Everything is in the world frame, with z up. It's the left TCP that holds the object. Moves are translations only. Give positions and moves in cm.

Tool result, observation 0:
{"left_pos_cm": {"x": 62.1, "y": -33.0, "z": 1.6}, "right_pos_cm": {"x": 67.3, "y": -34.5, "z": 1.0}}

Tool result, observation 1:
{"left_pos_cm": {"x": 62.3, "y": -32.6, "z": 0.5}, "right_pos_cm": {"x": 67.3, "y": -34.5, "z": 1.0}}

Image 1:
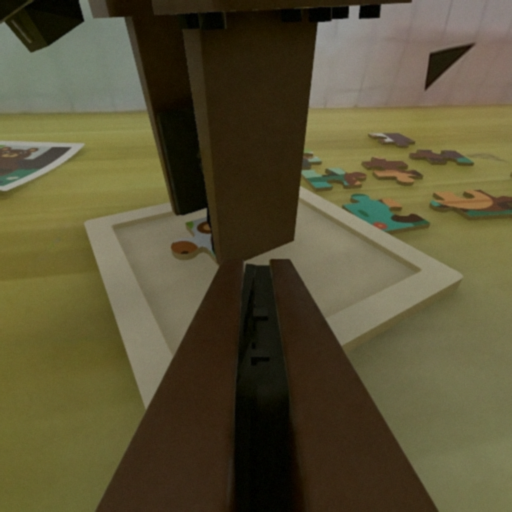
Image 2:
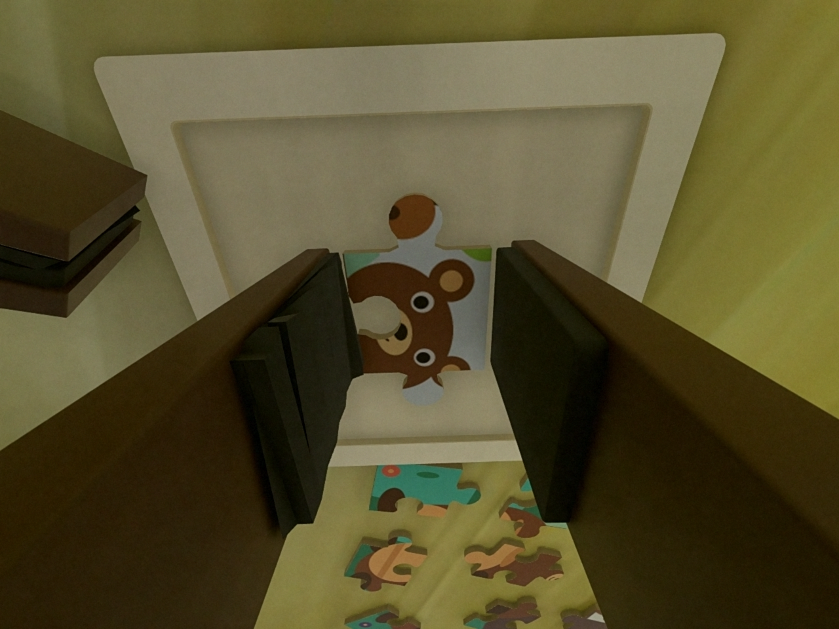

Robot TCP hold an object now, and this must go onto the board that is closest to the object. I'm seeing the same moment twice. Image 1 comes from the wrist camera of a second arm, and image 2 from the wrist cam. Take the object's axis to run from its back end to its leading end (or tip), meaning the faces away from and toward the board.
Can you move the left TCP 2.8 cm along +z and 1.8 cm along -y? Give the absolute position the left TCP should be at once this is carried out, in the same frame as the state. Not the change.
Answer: {"x": 62.3, "y": -34.4, "z": 3.3}
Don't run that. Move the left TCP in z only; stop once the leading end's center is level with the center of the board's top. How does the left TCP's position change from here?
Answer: {"x": 0.0, "y": 0.0, "z": -0.9}
